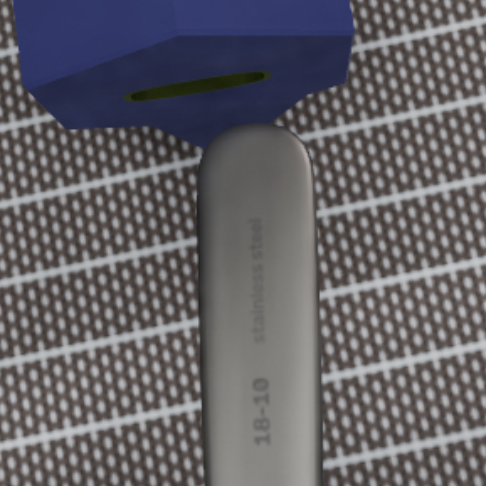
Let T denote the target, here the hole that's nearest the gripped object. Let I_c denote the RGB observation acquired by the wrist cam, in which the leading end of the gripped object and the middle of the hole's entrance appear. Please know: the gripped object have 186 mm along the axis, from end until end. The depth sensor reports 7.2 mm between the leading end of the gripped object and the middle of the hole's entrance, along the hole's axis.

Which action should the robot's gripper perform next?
Tilt the gripped object's rear end 7 degrees right and 14 degrees away from the camera, pivoting on its leading end. Shift the gripped object 6.0 mm left and 6.4 mm away from the camera. Then push it straight in.
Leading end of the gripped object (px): [254, 124]
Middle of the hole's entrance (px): [197, 86]
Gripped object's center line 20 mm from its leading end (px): [258, 290]
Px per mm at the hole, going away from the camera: 2.1
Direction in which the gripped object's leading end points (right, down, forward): [-0.01, -0.90, 0.43]
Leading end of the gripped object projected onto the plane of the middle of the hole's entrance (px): [244, 64]
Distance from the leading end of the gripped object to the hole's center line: 8.7 mm
